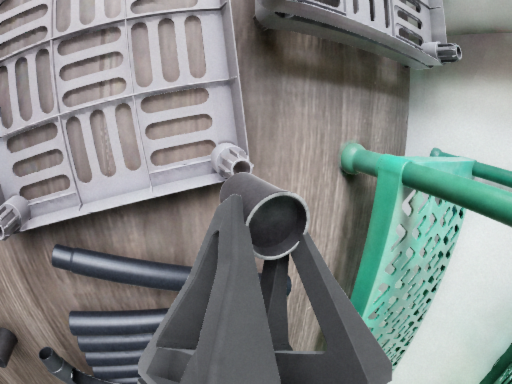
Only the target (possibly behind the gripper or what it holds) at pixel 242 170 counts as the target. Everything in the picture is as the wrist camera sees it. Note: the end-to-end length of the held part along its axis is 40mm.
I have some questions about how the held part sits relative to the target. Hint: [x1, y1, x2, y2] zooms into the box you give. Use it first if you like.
[150, 120, 300, 270]
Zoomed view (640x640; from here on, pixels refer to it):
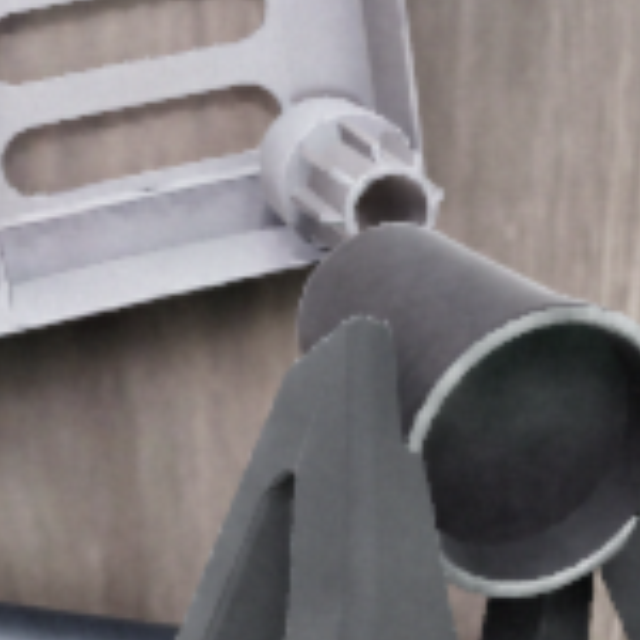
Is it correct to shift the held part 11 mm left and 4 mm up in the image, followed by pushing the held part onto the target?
No. That move goes the wrong way. Tilt the held part's back end 3° left, pivoting on its leading end. Shift the held part 11 mm right and 4 mm up in the image. Then push it straight on.
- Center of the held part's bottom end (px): [385, 314]
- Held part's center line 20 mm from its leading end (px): [455, 376]
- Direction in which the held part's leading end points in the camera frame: [-0.41, -0.31, 0.86]
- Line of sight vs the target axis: 22°
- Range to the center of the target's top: 15.8 cm
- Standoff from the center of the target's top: 32 mm
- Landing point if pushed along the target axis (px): [318, 249]
